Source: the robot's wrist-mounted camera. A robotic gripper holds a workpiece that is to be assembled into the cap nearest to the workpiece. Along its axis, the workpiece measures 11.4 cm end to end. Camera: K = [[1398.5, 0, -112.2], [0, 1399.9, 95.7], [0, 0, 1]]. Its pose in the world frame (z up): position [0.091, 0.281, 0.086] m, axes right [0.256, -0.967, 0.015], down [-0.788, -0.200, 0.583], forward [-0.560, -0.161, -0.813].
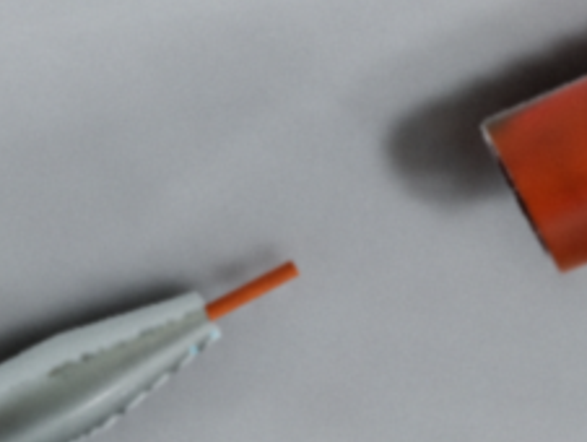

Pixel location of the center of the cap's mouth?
[518, 198]
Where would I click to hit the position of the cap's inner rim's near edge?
[521, 197]
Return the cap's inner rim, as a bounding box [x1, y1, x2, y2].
[488, 139, 550, 257]
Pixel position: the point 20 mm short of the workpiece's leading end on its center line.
[81, 380]
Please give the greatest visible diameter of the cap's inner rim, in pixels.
133 px
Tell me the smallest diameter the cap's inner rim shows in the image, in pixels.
5 px
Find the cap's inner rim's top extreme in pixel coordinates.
[488, 139]
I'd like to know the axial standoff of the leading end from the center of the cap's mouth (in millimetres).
17.3 mm
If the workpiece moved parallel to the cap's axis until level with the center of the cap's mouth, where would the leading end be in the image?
[506, 178]
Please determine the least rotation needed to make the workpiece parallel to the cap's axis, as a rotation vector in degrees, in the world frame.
[-5, -5, -1]
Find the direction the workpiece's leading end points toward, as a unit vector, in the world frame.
[0.73, -0.67, -0.10]
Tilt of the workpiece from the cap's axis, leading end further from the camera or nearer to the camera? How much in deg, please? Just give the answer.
further, 4°
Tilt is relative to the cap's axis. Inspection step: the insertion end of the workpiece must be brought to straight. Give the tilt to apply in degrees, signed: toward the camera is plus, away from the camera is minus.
4°
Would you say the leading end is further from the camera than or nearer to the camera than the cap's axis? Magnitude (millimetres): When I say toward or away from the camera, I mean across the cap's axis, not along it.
Can't tell exactly from this view: somewhere between 10.0 mm nearer and 10.0 mm further. A closer look or another angle would help.
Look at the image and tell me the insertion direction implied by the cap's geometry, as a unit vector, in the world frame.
[0.73, -0.68, 0.01]
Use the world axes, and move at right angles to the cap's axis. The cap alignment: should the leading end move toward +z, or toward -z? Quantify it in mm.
+z, 4.1 mm
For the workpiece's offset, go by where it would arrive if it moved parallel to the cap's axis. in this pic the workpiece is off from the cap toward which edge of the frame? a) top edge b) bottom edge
a
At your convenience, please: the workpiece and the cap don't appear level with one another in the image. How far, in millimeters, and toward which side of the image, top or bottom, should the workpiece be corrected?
Toward the bottom, 1.7 mm
